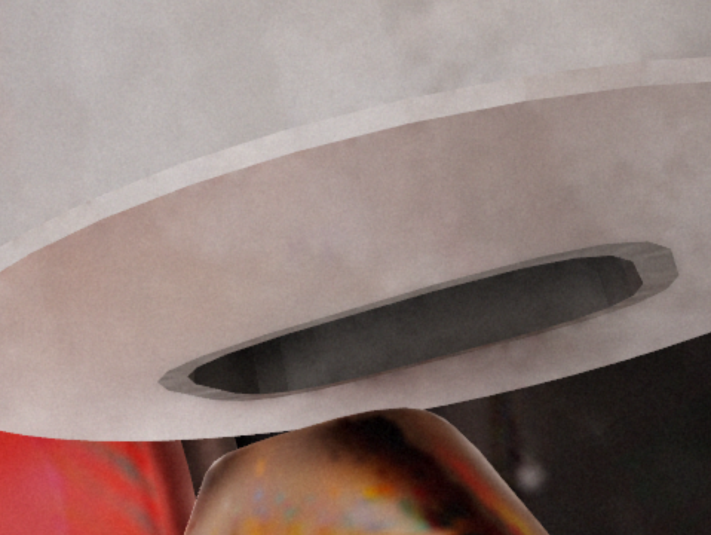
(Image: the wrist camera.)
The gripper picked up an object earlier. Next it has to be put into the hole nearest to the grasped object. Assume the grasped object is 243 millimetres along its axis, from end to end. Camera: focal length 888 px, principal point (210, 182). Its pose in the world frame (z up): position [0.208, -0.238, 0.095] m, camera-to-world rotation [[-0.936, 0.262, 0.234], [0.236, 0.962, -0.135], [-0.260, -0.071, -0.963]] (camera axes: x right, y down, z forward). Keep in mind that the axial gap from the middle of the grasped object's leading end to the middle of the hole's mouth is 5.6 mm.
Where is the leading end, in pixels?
(338, 448)
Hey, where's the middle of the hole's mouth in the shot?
(406, 336)
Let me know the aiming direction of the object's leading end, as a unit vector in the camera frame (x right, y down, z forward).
[-0.05, -0.78, 0.62]
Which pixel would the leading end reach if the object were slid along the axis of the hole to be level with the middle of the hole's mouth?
(321, 365)
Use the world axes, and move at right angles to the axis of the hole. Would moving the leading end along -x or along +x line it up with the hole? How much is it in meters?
-x, 0.0062 m
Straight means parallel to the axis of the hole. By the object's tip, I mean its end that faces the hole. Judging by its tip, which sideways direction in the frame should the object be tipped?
Left
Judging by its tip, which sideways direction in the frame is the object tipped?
Right
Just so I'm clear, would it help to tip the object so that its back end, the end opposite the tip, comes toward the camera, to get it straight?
No
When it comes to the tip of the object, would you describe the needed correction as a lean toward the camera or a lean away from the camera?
Toward
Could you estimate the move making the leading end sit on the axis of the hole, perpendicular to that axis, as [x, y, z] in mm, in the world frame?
[-6.2, -0.8, 2.6]
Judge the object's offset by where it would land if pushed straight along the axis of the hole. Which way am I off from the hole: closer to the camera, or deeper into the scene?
Deeper into the scene.
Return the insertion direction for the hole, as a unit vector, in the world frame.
[0.00, -0.95, -0.31]
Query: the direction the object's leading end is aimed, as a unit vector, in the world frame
[-0.01, -0.85, -0.53]
